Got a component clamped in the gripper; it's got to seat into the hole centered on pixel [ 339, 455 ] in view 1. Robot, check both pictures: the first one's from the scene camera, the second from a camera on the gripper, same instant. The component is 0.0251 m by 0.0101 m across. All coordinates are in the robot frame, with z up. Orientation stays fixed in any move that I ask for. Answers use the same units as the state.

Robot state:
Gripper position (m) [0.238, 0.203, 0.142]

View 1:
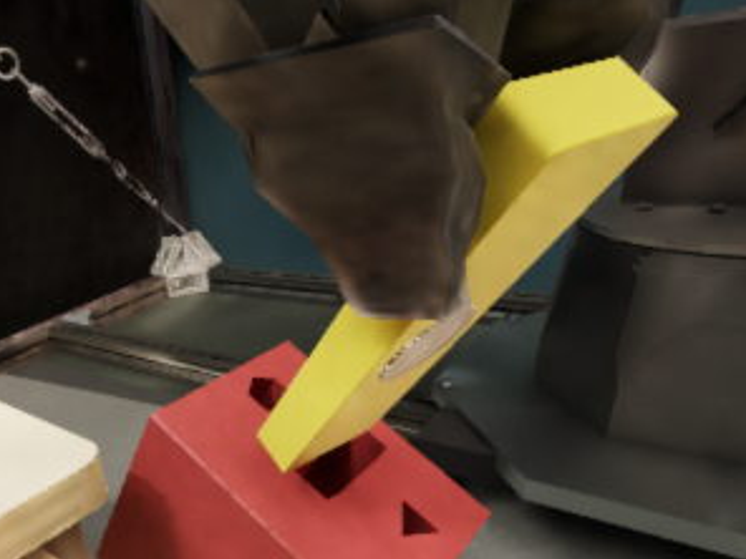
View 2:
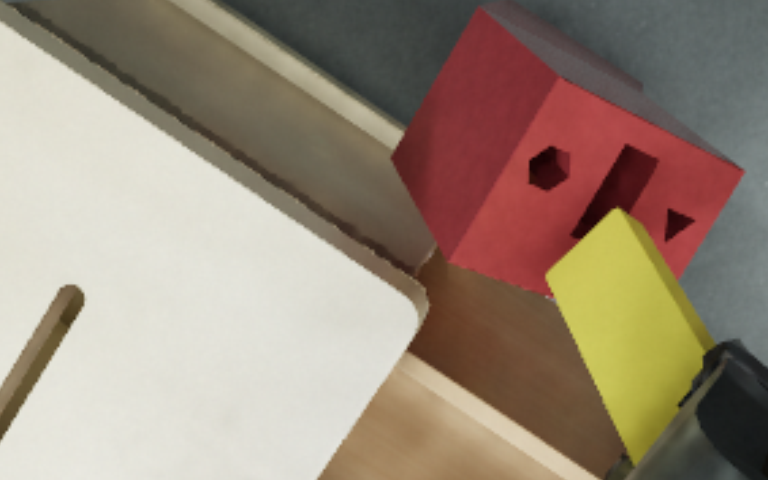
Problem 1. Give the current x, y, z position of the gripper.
[0.238, 0.203, 0.142]
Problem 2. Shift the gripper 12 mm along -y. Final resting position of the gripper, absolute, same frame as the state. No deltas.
[0.238, 0.191, 0.142]
